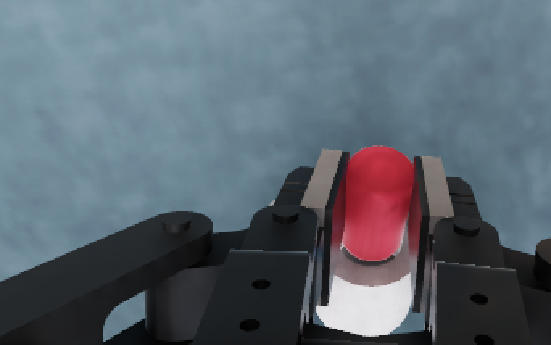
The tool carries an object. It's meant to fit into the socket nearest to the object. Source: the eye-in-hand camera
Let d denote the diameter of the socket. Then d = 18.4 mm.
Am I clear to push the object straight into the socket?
Yes. It's lined up and straight, so slide it straight in.
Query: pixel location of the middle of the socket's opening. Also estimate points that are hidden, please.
[369, 237]
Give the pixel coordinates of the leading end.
[371, 235]
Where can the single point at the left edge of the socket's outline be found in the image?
[337, 233]
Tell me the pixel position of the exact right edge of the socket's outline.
[402, 242]
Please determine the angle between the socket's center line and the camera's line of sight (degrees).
34°
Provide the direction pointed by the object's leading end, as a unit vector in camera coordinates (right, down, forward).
[-0.12, 0.73, 0.68]
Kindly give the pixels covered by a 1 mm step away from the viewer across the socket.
3.0
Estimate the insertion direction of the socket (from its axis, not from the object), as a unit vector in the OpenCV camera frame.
[-0.11, 0.73, 0.68]
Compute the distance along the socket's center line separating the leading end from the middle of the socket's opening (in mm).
1.1 mm
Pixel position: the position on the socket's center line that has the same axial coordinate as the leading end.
[370, 235]
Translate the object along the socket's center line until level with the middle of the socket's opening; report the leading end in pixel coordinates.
[370, 238]
